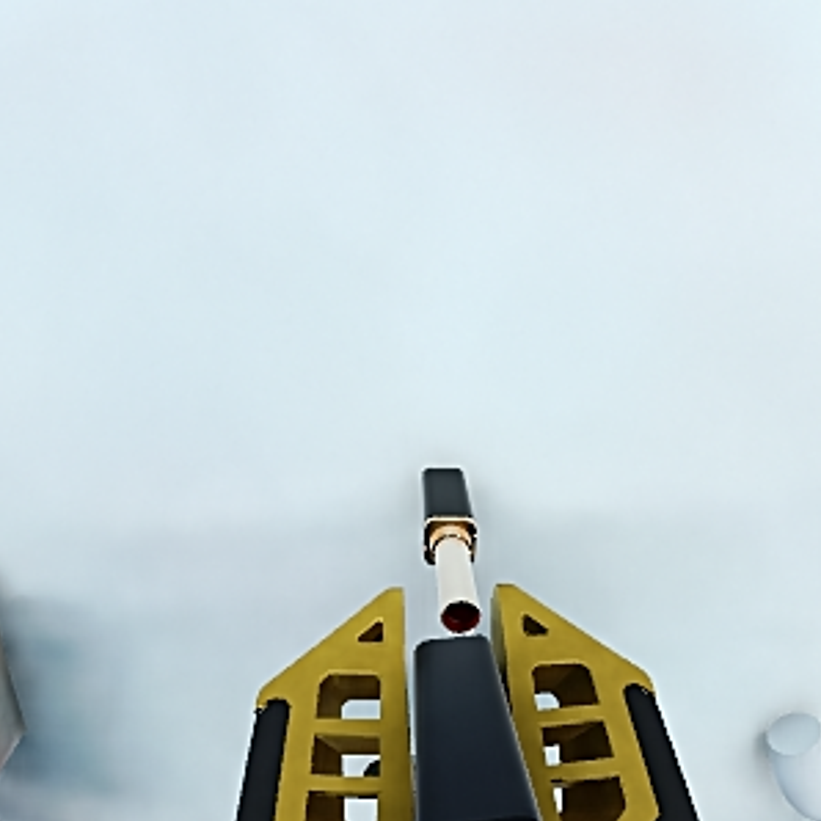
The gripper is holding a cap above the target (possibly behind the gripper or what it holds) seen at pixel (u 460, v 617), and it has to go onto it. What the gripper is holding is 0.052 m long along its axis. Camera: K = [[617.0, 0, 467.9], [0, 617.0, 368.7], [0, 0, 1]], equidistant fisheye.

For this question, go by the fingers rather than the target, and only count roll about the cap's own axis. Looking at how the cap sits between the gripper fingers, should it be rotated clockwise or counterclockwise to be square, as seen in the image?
Clockwise
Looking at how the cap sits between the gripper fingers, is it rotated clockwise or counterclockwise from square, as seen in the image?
Counterclockwise
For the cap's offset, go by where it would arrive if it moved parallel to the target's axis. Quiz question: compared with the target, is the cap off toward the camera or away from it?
Toward it
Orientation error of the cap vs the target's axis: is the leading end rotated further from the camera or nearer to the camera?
Further
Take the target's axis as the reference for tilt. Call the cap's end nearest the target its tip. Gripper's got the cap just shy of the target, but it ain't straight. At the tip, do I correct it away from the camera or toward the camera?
Toward
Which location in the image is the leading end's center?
(455, 670)
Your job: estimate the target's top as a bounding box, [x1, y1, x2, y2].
[440, 600, 481, 634]
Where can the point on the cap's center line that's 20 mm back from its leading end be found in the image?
(463, 726)
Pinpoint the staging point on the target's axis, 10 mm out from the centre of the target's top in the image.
(464, 642)
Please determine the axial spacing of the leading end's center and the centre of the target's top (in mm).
23.4
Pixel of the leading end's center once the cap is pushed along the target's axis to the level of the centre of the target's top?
(448, 607)
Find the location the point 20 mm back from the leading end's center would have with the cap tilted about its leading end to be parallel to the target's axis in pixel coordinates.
(463, 741)
